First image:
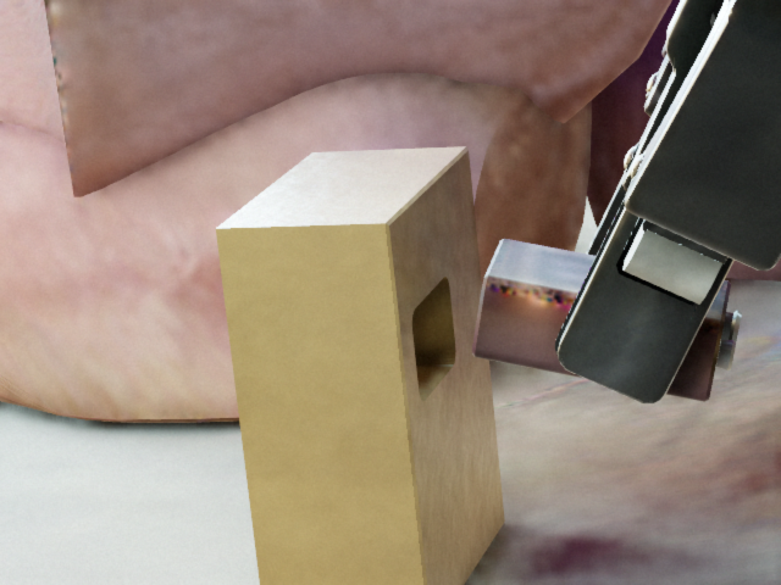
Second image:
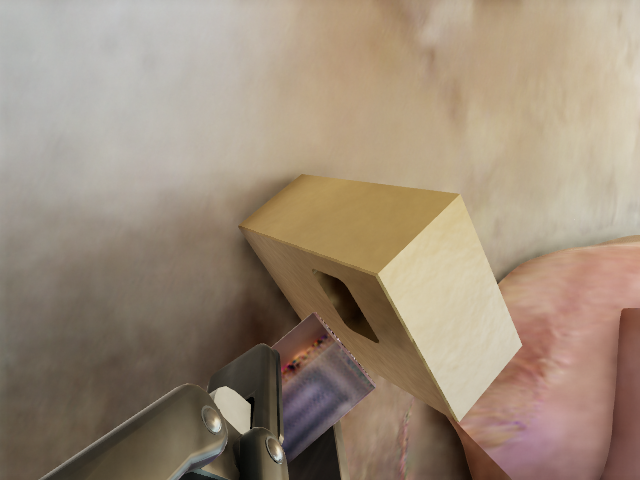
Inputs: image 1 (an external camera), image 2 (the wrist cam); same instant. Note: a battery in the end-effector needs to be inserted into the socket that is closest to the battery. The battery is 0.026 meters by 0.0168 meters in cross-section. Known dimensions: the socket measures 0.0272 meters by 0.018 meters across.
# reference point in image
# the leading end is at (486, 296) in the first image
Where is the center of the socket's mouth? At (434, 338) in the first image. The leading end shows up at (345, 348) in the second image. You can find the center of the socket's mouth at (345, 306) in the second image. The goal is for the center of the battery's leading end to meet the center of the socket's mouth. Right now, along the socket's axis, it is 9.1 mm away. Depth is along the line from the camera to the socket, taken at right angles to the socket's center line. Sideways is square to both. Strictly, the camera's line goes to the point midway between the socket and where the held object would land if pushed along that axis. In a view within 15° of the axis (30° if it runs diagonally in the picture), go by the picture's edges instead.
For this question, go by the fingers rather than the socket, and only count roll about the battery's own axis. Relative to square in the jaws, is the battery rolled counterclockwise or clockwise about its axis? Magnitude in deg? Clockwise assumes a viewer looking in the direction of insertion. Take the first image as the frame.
Clockwise, 4.0°
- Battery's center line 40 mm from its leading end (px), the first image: (694, 336)
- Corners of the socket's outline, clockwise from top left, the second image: (308, 266), (343, 280), (382, 346), (347, 327)
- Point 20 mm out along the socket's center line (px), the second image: (298, 352)
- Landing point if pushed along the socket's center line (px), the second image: (366, 327)
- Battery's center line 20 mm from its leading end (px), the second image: (293, 393)
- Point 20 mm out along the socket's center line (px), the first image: (537, 336)
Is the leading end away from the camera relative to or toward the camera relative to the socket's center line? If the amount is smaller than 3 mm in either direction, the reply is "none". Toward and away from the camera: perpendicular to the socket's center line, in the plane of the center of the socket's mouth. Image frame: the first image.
Away
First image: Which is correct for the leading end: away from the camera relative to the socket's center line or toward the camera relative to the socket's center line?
Away
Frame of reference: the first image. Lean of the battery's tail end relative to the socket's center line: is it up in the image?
No
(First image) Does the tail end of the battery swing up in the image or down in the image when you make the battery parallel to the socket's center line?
Up
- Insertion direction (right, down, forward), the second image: [0.70, -0.62, 0.34]
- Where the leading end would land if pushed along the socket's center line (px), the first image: (440, 297)
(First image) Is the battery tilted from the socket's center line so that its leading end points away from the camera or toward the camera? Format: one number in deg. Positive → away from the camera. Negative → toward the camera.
-10.0
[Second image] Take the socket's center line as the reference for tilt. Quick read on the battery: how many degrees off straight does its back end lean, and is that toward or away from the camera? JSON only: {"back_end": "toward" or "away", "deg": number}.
{"back_end": "away", "deg": 15.0}
